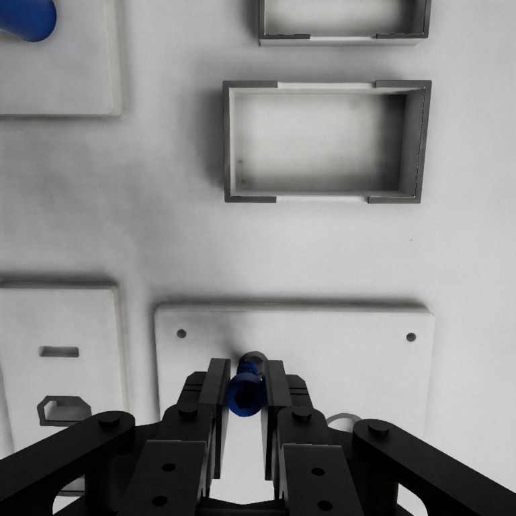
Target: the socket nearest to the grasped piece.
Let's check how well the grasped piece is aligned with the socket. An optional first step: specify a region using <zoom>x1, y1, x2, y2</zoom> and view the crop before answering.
<zoom>200, 340, 300, 440</zoom>
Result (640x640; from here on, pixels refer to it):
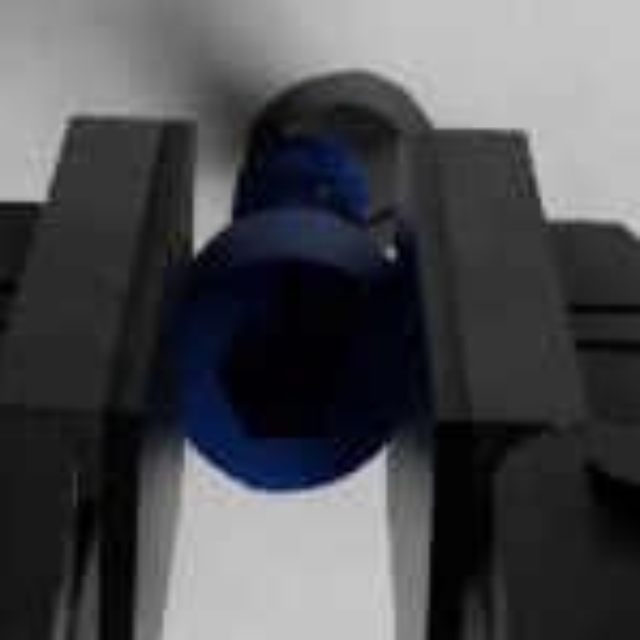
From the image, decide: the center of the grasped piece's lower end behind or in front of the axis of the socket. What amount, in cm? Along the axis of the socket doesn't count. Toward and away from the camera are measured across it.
0.0 cm
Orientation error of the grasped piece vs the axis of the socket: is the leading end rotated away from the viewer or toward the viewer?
Away
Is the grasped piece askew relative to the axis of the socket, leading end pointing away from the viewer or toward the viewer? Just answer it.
Away
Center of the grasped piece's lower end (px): [301, 194]
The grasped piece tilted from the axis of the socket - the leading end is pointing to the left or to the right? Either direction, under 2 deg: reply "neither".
neither
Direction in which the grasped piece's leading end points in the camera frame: [0.00, -0.09, 1.00]
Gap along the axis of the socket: 0.3 cm
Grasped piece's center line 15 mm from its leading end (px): [294, 284]
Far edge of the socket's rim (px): [337, 229]
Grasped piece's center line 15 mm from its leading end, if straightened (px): [286, 326]
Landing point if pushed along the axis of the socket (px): [304, 168]
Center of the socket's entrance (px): [344, 166]
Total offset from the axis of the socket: 0.3 cm
